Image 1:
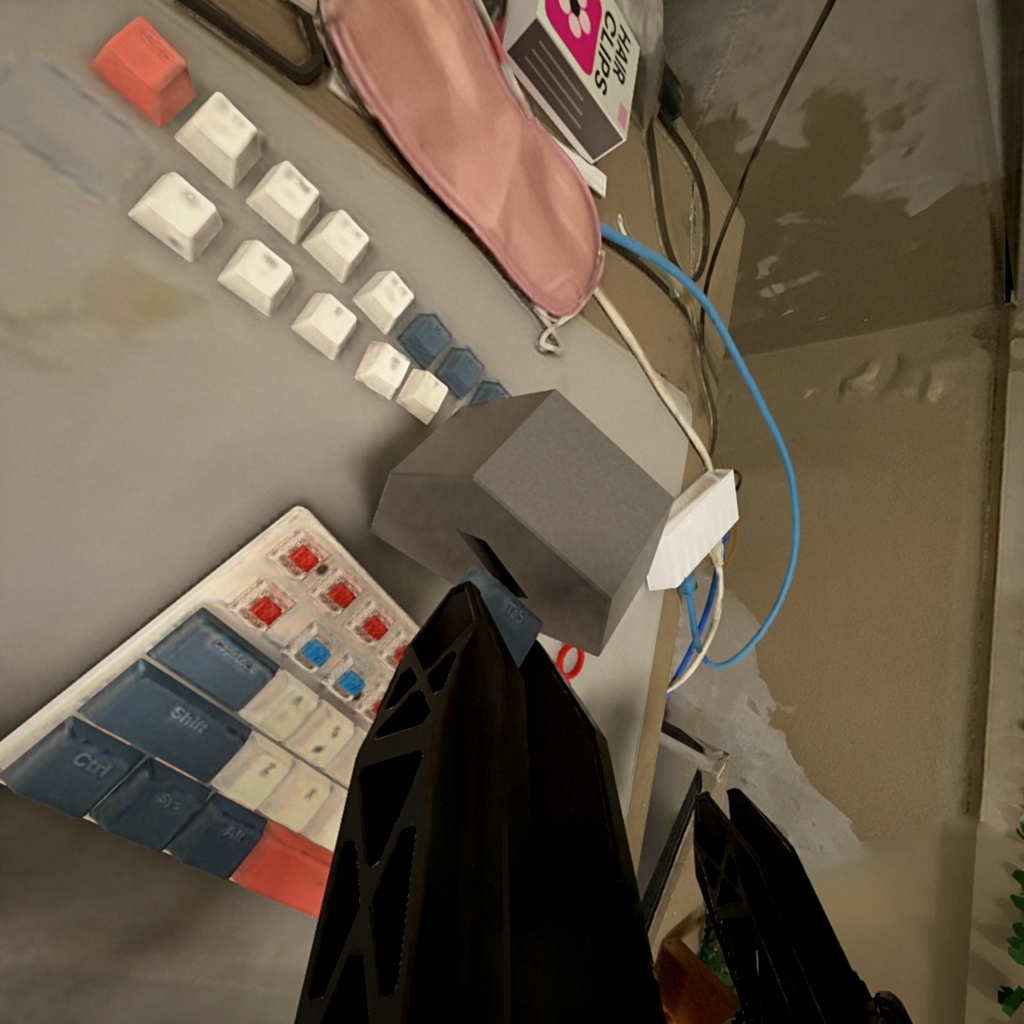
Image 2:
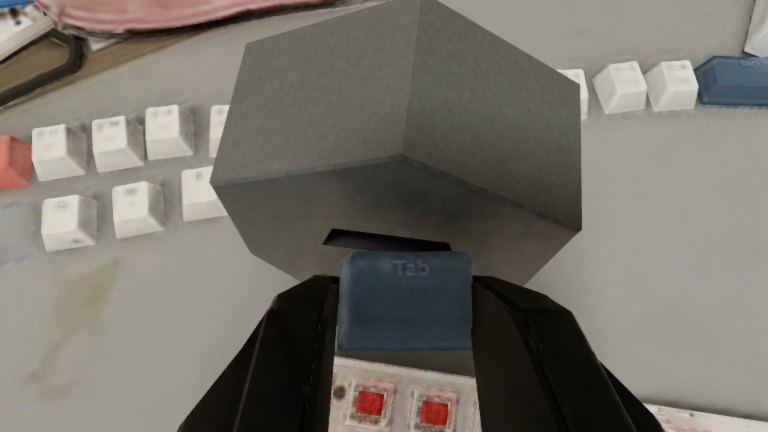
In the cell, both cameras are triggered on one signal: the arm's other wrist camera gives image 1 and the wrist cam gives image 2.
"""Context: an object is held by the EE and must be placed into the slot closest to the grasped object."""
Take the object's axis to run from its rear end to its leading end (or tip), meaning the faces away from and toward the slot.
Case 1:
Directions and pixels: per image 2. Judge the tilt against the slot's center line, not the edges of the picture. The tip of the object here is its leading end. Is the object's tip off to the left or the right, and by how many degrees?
The left, 7.6°
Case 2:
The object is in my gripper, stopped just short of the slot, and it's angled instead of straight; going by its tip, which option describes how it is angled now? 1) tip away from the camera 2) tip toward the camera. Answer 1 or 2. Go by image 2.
2
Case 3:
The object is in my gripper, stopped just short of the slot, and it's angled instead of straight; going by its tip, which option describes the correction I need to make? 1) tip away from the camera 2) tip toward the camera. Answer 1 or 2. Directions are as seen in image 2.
1
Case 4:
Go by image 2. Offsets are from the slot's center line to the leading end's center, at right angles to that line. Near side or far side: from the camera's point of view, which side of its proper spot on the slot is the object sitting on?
Near side
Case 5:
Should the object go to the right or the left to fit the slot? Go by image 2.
It should go to the left.
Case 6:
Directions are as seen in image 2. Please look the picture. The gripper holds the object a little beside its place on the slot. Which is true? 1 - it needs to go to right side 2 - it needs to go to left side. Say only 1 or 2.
2
